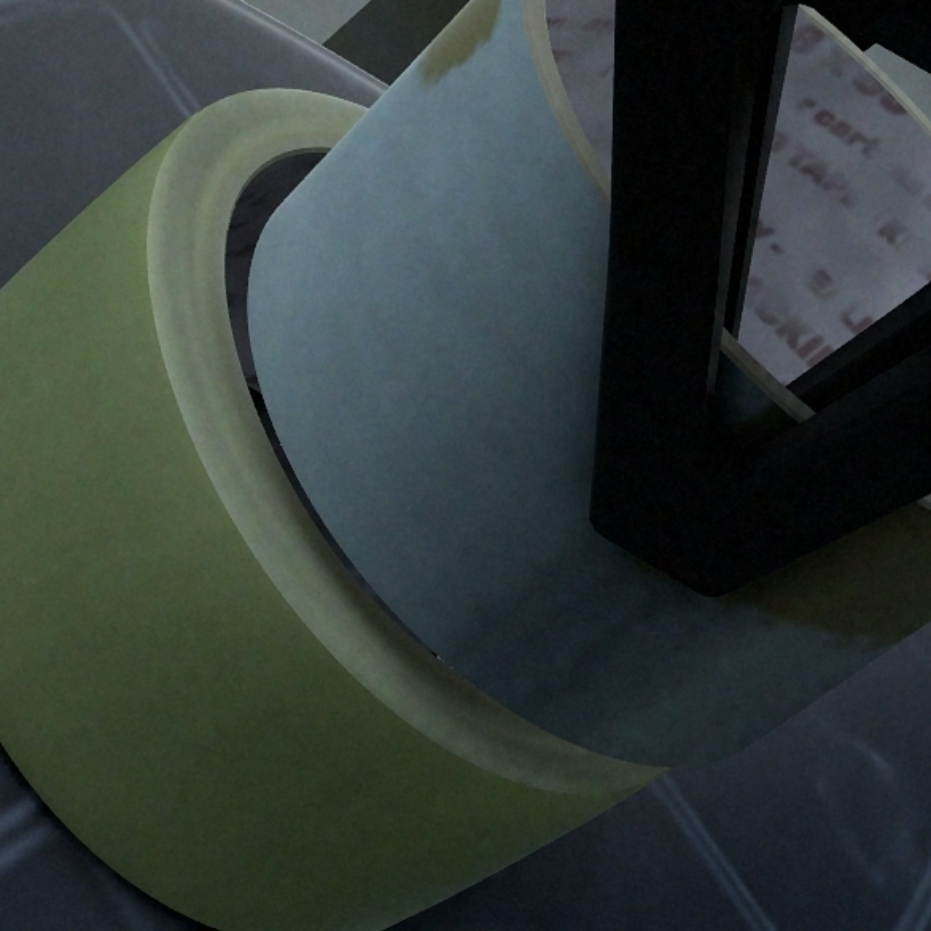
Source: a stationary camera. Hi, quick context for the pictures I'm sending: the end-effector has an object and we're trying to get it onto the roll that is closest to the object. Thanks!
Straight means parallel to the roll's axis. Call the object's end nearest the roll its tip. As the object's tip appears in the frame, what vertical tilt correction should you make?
Tip tilted up
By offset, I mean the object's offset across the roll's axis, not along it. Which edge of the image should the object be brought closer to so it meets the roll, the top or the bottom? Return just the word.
top
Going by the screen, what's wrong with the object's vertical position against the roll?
It's low
